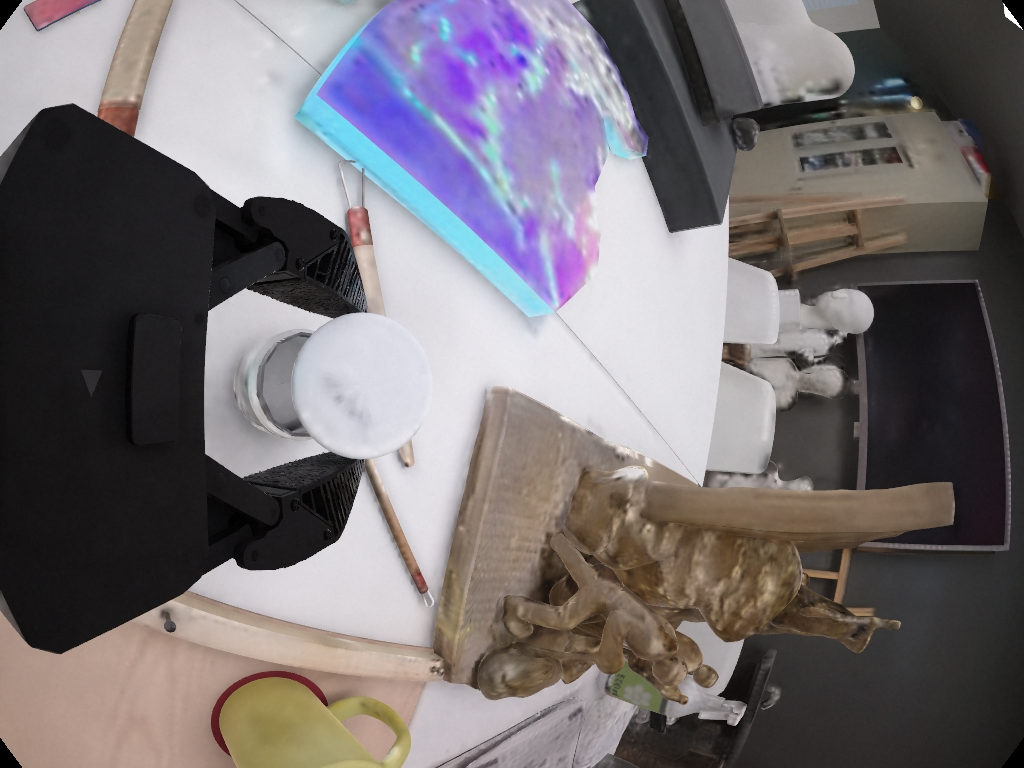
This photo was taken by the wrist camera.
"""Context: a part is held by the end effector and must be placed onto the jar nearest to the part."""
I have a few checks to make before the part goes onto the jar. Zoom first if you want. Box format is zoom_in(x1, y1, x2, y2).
zoom_in(200, 230, 490, 520)
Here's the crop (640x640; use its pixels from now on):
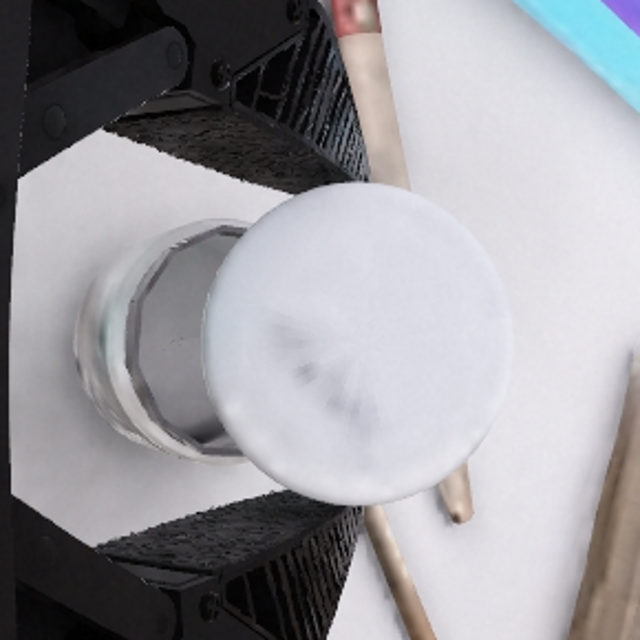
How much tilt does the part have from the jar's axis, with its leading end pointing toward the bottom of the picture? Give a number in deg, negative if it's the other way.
0
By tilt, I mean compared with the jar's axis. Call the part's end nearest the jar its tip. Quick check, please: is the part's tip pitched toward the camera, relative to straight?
No
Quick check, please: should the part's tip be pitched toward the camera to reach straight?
Yes
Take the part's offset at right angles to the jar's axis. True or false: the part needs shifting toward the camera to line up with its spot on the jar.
True
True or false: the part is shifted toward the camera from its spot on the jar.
False
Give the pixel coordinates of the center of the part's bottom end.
(354,343)
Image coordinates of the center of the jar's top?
(240,342)
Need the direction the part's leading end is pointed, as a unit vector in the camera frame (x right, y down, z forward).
[-0.51, 0.00, 0.86]
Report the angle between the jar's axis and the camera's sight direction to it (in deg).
21°
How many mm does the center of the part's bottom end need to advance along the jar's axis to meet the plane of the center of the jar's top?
43.8 mm
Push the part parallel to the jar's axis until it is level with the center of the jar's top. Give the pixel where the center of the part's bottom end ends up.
(266,344)
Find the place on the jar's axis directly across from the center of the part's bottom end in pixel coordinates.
(324,341)
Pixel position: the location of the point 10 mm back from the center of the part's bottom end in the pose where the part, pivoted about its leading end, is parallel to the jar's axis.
(379,343)
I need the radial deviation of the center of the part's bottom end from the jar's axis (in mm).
6.5 mm
